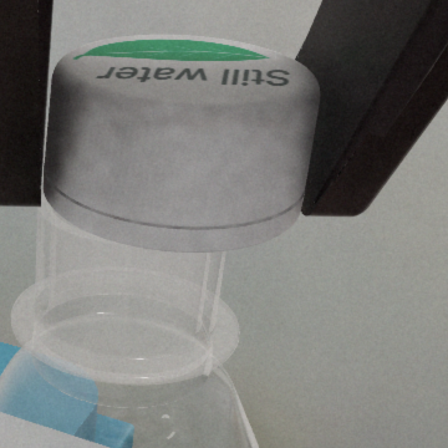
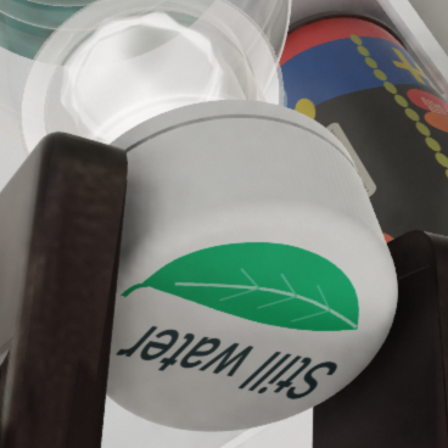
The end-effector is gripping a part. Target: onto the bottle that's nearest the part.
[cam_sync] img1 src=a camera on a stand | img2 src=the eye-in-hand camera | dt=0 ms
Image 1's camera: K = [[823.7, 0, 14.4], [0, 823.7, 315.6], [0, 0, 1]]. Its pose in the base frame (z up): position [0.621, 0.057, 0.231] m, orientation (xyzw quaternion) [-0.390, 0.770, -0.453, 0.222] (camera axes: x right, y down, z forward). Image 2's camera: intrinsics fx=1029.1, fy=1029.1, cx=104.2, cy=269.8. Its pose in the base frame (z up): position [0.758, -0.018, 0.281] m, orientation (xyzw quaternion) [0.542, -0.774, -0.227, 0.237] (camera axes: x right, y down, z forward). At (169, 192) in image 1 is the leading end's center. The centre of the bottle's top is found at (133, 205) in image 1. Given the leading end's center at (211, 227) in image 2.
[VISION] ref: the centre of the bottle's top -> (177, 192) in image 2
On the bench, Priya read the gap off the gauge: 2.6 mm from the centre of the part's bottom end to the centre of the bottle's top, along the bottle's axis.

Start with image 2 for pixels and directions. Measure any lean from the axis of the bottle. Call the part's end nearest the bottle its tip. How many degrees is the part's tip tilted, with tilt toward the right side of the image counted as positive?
2.3°

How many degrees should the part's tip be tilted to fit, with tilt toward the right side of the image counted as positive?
-2.3°

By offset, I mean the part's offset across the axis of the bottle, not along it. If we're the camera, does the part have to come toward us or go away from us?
toward us

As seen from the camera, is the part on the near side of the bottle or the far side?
far

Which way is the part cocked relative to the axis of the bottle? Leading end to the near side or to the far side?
Near side

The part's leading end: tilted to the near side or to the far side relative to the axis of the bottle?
Near side

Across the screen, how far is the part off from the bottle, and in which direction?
2 mm to the right
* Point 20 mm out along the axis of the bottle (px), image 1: (146, 50)
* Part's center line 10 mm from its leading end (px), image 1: (178, 117)
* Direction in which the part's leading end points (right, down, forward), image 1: [-0.01, 0.84, 0.55]
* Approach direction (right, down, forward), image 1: [-0.01, 0.87, 0.49]
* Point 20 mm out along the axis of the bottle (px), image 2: (215, 310)
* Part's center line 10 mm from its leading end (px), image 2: (229, 290)
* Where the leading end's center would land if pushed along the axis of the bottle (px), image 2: (206, 214)
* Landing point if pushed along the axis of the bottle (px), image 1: (167, 211)

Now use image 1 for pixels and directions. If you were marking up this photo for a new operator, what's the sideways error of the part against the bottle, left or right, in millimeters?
Right, 4 mm

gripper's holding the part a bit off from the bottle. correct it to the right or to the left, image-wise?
to the left
